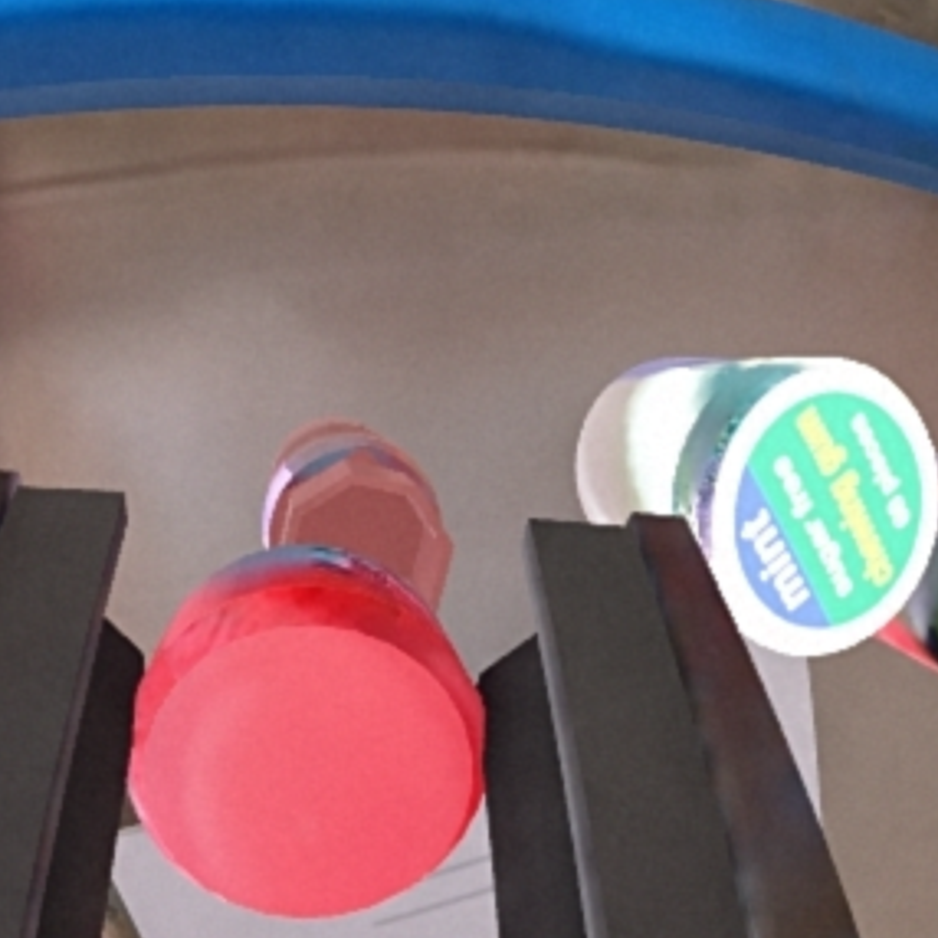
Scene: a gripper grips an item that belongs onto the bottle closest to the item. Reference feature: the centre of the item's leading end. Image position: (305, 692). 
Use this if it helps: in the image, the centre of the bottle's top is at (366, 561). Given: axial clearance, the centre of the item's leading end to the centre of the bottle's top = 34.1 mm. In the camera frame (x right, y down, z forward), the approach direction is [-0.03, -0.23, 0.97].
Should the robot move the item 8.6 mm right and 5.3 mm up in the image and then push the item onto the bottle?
Yes. It's already straight, so go ahead.
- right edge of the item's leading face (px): (455, 689)
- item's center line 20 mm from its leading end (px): (308, 787)
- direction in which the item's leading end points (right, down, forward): [-0.02, -0.24, 0.97]
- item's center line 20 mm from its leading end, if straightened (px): (309, 786)
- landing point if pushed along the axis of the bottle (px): (301, 600)
